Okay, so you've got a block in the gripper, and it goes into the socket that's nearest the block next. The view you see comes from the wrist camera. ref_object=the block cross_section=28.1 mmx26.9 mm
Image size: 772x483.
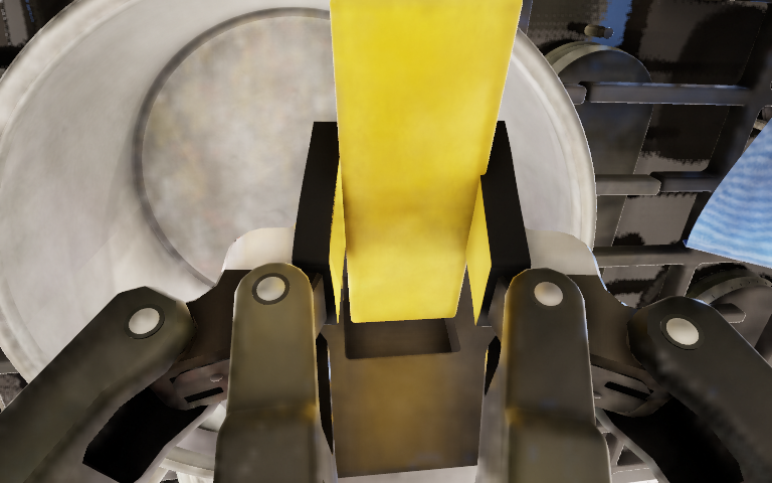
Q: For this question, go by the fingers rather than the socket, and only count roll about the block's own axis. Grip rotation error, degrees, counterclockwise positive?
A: +6°
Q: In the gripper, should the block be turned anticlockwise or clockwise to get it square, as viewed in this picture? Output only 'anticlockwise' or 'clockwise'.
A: clockwise
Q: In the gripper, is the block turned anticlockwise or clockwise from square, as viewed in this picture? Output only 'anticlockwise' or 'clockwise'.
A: anticlockwise
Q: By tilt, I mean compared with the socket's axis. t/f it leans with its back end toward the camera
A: true
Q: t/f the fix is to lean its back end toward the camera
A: false
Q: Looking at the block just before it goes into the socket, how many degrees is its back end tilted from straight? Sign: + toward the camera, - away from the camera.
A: +6°
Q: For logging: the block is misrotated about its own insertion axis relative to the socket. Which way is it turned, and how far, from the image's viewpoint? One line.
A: clockwise 2 degrees
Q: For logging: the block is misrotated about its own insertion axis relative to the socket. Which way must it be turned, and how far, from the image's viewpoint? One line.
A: counterclockwise 2 degrees
